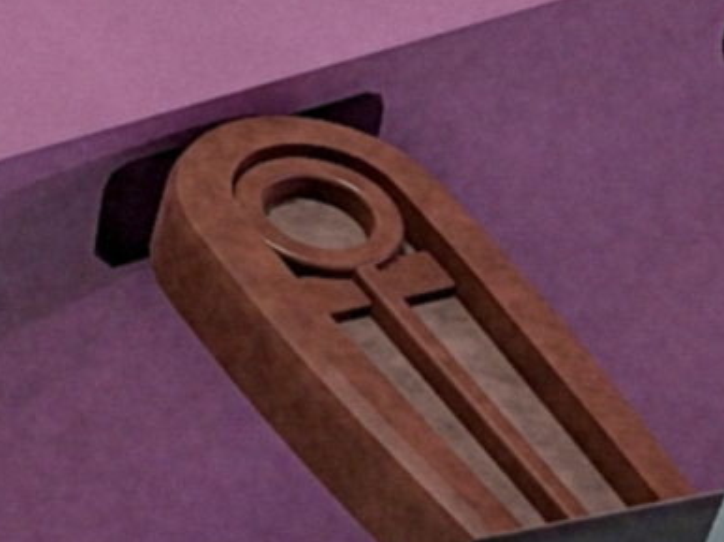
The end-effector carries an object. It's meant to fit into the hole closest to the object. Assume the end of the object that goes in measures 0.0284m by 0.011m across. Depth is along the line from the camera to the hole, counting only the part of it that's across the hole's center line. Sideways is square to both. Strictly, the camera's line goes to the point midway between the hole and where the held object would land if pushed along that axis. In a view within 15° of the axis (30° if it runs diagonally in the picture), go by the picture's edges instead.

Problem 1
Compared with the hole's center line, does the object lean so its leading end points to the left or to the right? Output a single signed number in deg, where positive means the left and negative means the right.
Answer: 0
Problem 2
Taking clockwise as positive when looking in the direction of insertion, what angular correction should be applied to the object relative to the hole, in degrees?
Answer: -7°
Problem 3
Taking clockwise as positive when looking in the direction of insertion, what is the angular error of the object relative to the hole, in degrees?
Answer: 7°
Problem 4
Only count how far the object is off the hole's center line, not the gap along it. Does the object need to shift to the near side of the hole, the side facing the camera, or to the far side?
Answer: far
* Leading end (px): (229, 153)
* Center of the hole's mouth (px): (240, 179)
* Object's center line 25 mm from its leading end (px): (373, 322)
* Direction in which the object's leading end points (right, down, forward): [-0.52, -0.59, 0.61]
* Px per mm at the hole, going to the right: 10.7
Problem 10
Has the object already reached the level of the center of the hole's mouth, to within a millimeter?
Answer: Yes
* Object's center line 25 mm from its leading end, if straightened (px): (371, 323)
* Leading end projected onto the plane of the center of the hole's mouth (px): (228, 152)
